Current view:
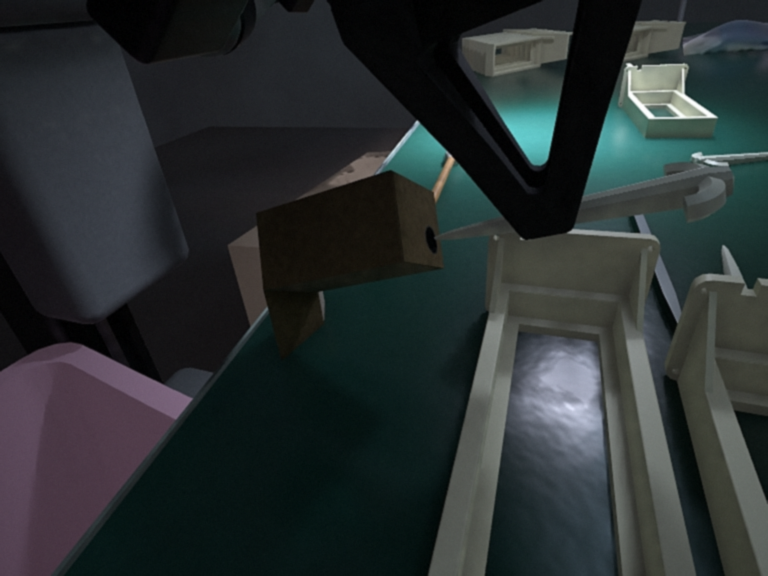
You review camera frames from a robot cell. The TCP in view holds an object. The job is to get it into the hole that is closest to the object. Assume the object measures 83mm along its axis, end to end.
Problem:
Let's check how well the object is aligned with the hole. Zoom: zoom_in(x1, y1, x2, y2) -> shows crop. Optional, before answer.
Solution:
zoom_in(390, 160, 520, 290)
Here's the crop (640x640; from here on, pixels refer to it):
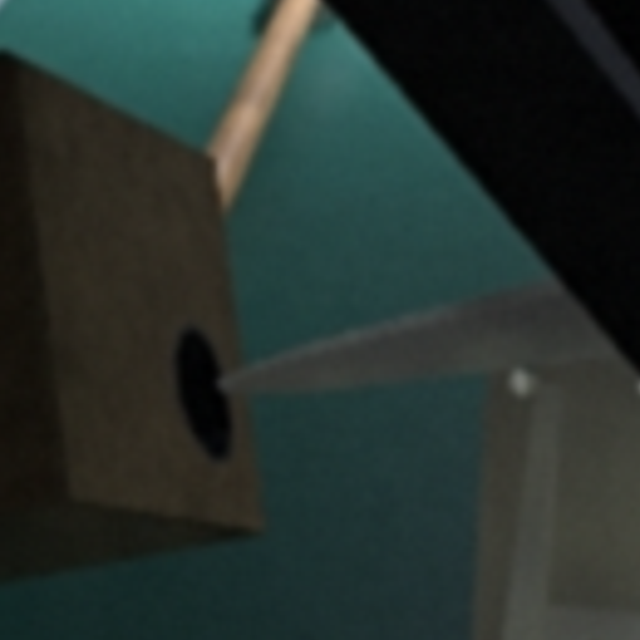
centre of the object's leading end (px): (220, 385)
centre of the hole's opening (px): (205, 396)
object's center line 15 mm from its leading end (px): (430, 344)
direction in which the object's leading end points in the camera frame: [-0.88, 0.13, 0.46]
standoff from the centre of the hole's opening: 1.9 mm
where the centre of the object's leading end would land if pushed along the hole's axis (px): (195, 391)
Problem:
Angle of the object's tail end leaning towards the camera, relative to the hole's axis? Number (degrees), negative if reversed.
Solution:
-2
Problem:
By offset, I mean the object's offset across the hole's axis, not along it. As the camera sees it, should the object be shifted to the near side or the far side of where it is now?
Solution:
the far side
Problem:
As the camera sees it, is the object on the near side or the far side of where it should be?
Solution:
the near side
